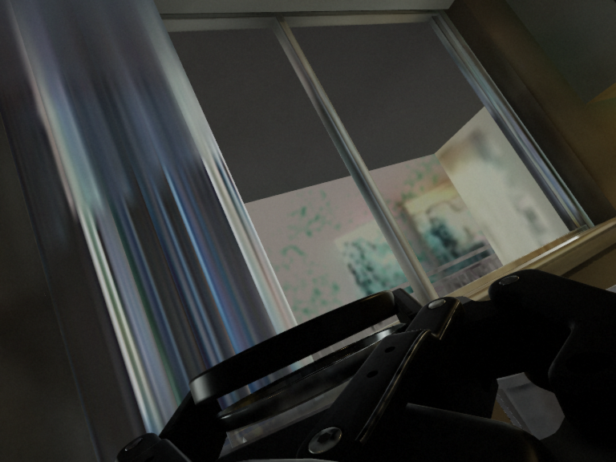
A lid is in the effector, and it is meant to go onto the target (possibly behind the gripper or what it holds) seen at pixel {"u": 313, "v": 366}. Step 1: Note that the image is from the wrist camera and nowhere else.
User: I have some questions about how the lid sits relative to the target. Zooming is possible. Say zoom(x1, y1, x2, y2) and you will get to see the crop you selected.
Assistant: zoom(90, 92, 460, 462)
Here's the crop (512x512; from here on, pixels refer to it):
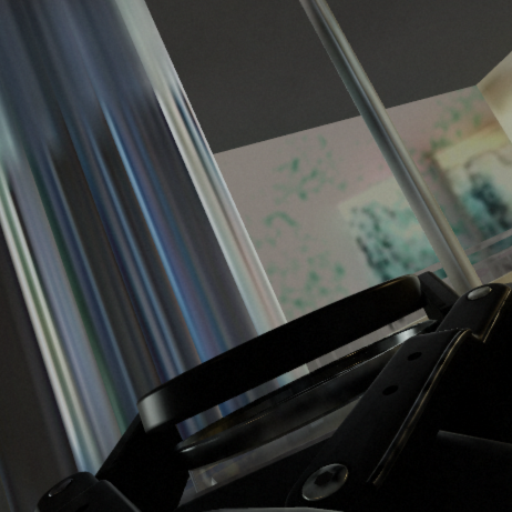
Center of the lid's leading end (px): (294, 367)
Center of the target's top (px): (309, 379)
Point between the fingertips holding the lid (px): (300, 357)
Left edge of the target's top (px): (172, 447)
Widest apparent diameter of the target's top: 299 px
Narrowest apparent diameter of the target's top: 17 px
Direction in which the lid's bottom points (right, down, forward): [0.41, 0.87, -0.27]
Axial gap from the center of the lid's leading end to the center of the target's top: 4.2 mm
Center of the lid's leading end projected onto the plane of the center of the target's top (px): (301, 382)
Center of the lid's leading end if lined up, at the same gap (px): (302, 364)
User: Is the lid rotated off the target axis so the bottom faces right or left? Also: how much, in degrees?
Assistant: 1° left
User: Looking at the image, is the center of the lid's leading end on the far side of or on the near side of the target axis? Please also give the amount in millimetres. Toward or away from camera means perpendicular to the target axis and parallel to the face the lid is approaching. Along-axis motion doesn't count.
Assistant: Hard to tell from this view: probably between 12.0 mm to the near side and 11.0 mm to the far side. I'd look again from closer, or from another side.
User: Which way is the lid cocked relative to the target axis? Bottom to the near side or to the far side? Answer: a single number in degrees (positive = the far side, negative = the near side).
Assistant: -1
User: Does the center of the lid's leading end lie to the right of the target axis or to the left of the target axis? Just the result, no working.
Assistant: Left
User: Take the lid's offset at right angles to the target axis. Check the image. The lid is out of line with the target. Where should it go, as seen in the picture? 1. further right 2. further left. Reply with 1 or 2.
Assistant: 1
